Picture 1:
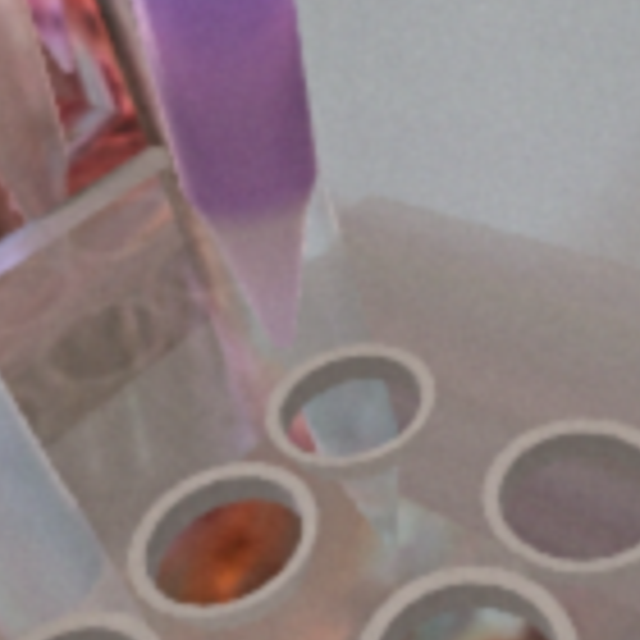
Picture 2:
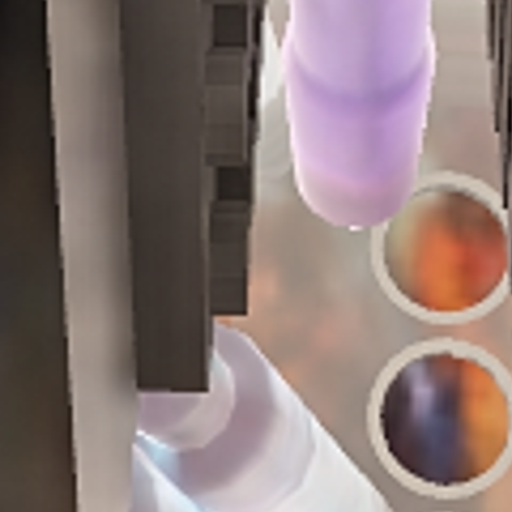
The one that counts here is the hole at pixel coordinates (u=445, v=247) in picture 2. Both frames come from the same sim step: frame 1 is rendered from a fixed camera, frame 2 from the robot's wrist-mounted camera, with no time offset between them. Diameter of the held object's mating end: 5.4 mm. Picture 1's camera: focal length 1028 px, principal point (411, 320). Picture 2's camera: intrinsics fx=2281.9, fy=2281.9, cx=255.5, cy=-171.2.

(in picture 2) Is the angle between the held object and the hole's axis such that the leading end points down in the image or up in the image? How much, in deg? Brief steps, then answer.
Leading end at (354, 222)
30 mm back along its center line: (357, 114)
If it were straight, that would be at (352, 155)
The difference has a component of 41.4 px up in the image
At about 12.55 px/mm, that's 41.4 / 12.55 = 3.3 mm
Its rear end leans asin(3.3 / 30) = 6° that way, so its leading end points down in the image
So: Down, 6°

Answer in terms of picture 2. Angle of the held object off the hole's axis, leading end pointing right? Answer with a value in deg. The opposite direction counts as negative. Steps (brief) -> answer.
Leading end at (354, 222)
30 mm back along its center line: (357, 114)
If it were straight, that would be at (352, 155)
The difference has a component of 4.8 px right
At about 12.73 px/mm, that's 4.8 / 12.73 = 0.4 mm
Its rear end leans asin(0.4 / 30) = 1° that way, so its leading end points left
So: -1

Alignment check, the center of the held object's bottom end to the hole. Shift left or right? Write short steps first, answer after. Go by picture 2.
Leading end at (354, 222), hole at (445, 247)
Gap along the axis ≈ 0.9 mm
Pushed straight in, it lands at (354, 224)
Its miss has a component of 90.9 px left
Scale that way ≈ 11.03 px/mm
Offset = 90.9 / 11.03 = 8.2 mm
So: Right

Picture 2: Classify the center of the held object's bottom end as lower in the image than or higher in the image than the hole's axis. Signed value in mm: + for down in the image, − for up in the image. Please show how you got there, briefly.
Leading end at (354, 222), hole at (445, 247)
Gap along the axis ≈ 0.9 mm
Pushed straight in, it lands at (354, 224)
Its miss has a component of 23.8 px up in the image
Scale that way ≈ 11.03 px/mm
Offset = 23.8 / 11.03 = 2.2 mm
So: -2.2
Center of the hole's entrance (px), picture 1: (349, 401)
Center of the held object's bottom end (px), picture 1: (285, 350)
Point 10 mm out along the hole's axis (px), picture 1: (322, 302)
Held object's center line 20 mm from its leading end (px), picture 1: (240, 129)
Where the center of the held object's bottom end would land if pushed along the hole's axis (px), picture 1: (287, 357)

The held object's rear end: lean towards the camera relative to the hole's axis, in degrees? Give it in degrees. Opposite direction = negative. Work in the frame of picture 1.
-4

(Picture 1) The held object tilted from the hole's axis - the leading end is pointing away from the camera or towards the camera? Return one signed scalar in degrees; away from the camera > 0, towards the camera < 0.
-4
